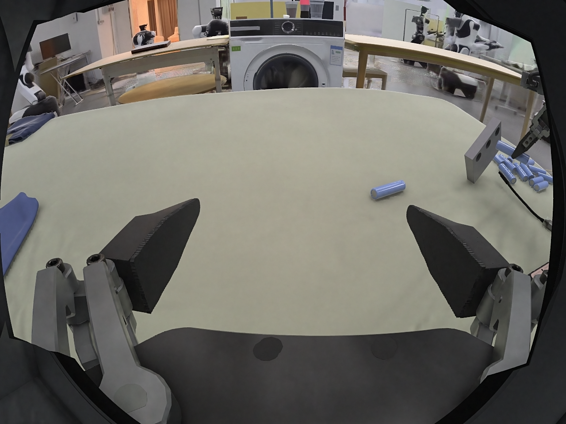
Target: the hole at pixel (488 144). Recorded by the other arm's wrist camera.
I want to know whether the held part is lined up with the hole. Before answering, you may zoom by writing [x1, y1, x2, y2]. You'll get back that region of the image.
[450, 80, 550, 180]
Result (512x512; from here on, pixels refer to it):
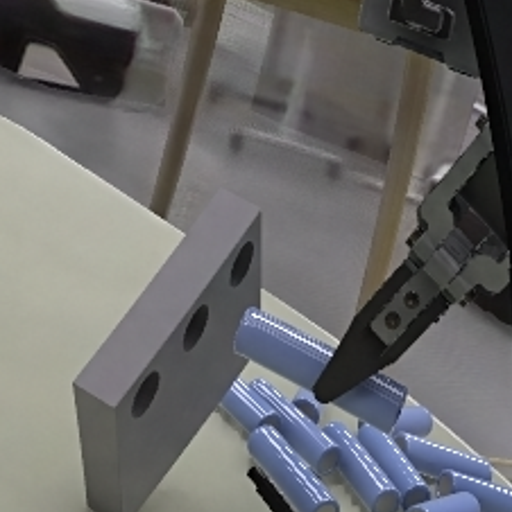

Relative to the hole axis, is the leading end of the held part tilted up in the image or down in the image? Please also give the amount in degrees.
4° down

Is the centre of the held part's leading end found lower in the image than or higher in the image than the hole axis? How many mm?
8.5 mm higher

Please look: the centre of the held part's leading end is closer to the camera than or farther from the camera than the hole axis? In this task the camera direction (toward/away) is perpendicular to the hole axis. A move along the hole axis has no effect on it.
closer

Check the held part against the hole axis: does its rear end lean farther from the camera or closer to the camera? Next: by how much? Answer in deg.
8° farther

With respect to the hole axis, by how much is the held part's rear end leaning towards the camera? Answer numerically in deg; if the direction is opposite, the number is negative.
-8
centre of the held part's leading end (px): [241, 328]
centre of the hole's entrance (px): [195, 328]
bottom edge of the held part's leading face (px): [232, 351]
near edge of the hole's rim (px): [188, 323]
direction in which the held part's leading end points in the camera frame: [-0.58, -0.50, 0.64]

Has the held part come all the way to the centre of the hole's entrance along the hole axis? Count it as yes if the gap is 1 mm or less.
no
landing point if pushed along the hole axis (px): [194, 301]
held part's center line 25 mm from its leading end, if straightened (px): [299, 362]
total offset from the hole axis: 16.6 mm
